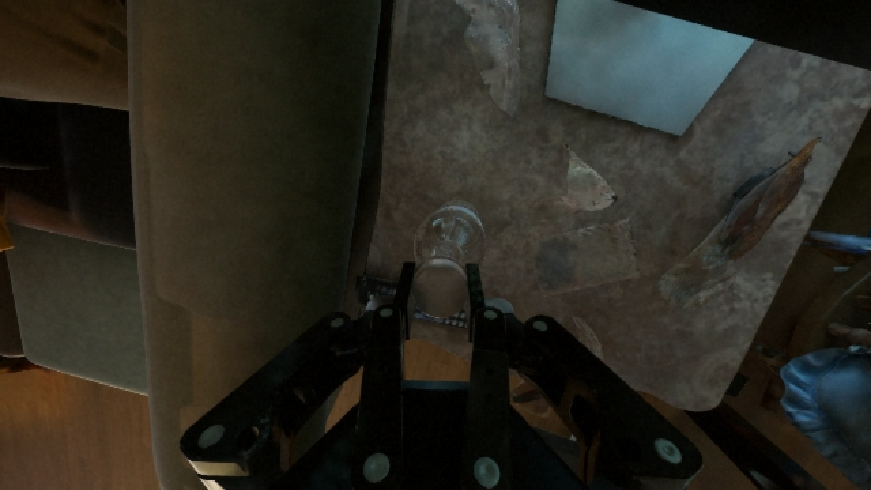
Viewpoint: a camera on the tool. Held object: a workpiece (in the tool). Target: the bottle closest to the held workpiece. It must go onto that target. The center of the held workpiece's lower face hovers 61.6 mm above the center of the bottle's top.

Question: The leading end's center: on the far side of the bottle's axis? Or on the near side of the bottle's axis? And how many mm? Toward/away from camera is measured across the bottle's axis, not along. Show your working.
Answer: Leading end at (440, 282), bottle at (446, 259)
Gap along the axis ≈ 61.6 mm
Pushed straight on, it lands at (448, 253)
Its miss has a component of 5.7 px to the near side
Scale that way ≈ 1.31 px/mm
Offset = 5.7 / 1.31 = 4.4 mm
Final answer: 4.4 mm to the near side
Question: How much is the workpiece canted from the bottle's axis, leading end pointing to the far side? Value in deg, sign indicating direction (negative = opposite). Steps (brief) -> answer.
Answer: If it were straight, the workpiece would be seen about 21° from end-on
It's seen about 20° from end-on
Its tail end leans 21 - 20 = 1° to the near side, so its leading end points to the far side
Final answer: 1
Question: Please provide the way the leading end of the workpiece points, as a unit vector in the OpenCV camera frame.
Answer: [0.10, -0.20, 0.97]
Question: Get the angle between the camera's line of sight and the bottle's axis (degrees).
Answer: 16
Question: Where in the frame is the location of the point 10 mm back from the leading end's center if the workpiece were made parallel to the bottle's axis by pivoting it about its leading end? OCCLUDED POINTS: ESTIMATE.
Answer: (439, 289)
